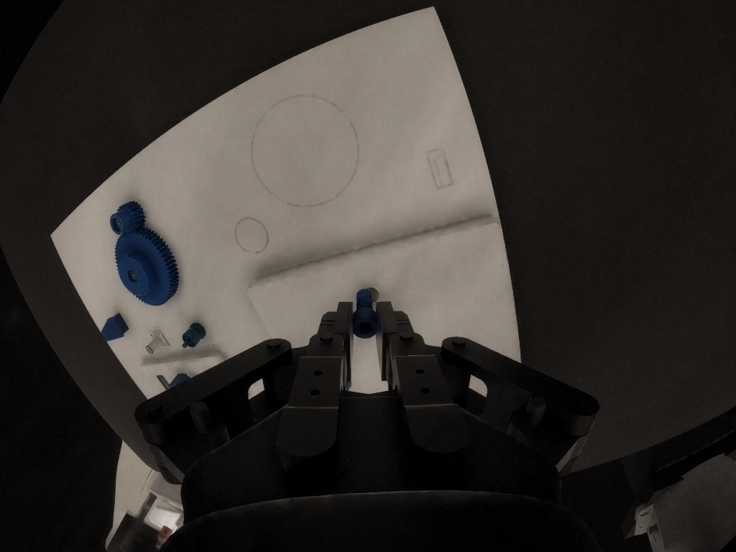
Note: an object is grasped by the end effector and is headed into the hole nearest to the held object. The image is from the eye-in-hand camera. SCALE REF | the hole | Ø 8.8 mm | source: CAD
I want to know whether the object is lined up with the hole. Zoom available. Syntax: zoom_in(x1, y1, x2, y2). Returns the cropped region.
zoom_in(300, 230, 400, 330)
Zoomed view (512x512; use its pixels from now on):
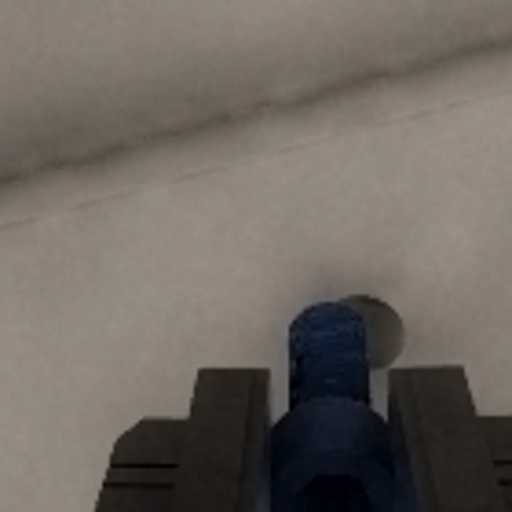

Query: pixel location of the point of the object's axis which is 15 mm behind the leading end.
(329, 416)

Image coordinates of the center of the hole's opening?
(362, 333)

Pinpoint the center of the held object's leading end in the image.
(327, 332)

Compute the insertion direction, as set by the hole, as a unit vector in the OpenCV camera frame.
[0.16, -0.44, 0.88]

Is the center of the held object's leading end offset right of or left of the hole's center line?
Left

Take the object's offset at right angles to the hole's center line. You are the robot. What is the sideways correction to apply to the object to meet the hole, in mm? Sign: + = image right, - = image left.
+3.7 mm

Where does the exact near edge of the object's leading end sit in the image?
(337, 299)

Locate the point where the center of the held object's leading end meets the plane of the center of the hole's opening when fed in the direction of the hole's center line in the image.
(333, 312)

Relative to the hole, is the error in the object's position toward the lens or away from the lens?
Toward the lens

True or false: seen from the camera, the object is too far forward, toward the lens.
True

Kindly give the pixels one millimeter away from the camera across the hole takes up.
8.0

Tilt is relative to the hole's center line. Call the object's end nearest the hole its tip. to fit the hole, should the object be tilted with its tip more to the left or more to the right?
right

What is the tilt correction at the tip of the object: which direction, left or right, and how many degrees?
Right, 11°

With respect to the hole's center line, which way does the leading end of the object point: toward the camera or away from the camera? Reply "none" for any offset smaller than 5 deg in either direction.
none

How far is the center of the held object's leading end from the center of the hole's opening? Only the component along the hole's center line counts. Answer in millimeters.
4.2 mm

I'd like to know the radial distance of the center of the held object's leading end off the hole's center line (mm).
3.9
